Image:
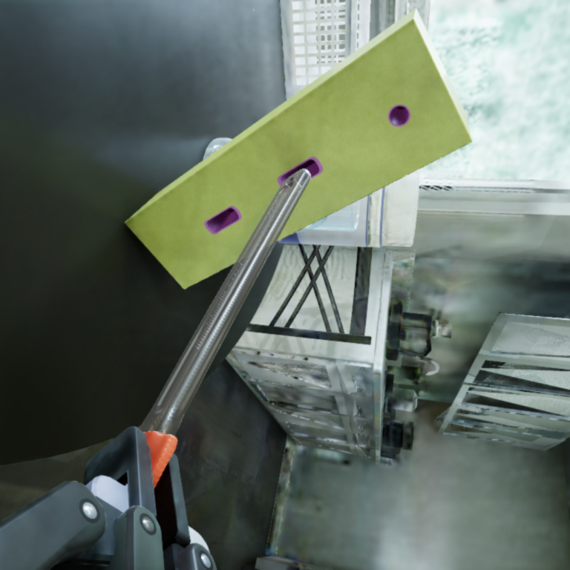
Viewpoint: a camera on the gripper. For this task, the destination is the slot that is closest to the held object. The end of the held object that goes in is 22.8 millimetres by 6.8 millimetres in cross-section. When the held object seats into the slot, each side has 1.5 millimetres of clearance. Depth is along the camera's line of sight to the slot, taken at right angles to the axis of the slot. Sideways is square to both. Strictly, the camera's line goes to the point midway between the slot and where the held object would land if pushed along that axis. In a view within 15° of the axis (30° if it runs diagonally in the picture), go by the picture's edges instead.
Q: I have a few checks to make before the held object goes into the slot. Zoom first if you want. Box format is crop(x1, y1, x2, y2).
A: crop(210, 110, 350, 250)
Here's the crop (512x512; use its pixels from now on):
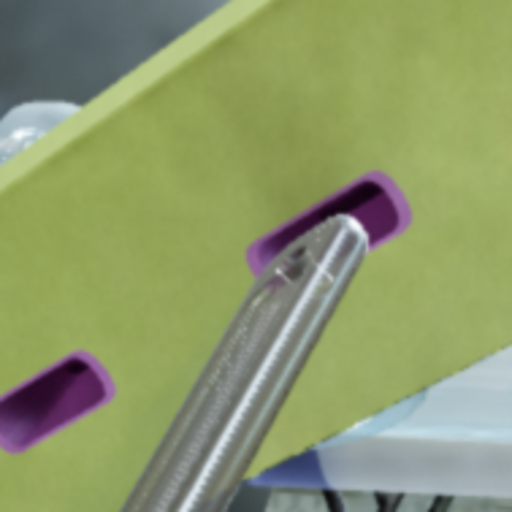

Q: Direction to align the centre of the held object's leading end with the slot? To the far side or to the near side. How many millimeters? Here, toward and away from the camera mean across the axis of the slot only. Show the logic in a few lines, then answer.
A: Leading end at [325, 239], slot at [327, 237]
Gap along the axis ≈ 2.1 mm
Pushed straight in, it lands at [328, 234]
Its miss has a component of 3.1 px to the near side
Scale that way ≈ 5.57 px/mm
Offset = 3.1 / 5.57 = 0.6 mm
=> Far side, 0.6 mm

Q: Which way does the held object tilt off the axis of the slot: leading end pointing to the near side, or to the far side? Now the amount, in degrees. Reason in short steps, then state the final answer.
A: If it were straight, the held object would be seen about 26° from end-on
It's seen about 37° from end-on
Its back end leans 37 - 26 = 11° to the far side, so its leading end points to the near side
=> Near side, 11 degrees

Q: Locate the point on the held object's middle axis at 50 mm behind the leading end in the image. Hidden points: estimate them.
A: [219, 423]

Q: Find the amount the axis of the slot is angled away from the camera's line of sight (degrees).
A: 26 degrees

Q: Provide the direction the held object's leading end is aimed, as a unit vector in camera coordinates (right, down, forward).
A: [0.33, -0.69, 0.64]

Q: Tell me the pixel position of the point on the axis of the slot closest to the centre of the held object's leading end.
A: [324, 241]
